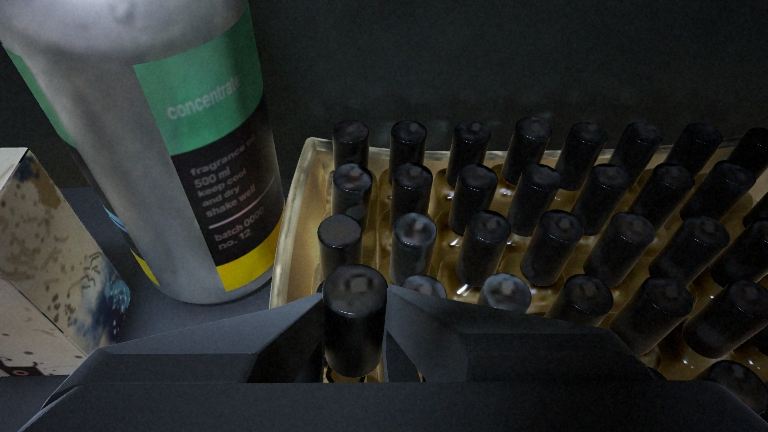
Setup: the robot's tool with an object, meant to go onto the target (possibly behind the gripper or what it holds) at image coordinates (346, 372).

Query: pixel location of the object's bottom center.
(353, 352)

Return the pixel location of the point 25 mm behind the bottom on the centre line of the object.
(355, 298)

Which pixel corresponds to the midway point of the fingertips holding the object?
(353, 312)

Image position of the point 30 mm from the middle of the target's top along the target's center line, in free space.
(343, 322)

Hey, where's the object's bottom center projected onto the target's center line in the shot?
(345, 363)

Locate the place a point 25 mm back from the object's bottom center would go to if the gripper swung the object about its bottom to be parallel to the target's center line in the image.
(352, 307)

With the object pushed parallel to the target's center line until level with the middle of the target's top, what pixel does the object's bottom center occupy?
(354, 362)

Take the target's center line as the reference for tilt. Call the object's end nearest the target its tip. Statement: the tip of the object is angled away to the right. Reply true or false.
false

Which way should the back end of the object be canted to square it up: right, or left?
It should be canted left.

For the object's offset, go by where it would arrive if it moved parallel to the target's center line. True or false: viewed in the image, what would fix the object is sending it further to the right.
False

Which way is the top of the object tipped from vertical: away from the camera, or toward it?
away

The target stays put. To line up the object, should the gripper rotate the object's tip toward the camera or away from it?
Rotate the tip 6° away from the camera.

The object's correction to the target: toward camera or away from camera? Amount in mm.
Toward camera, 2.8 mm.

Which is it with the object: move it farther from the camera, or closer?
Move it closer to the camera, 2.8 mm.

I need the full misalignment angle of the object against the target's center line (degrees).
6°
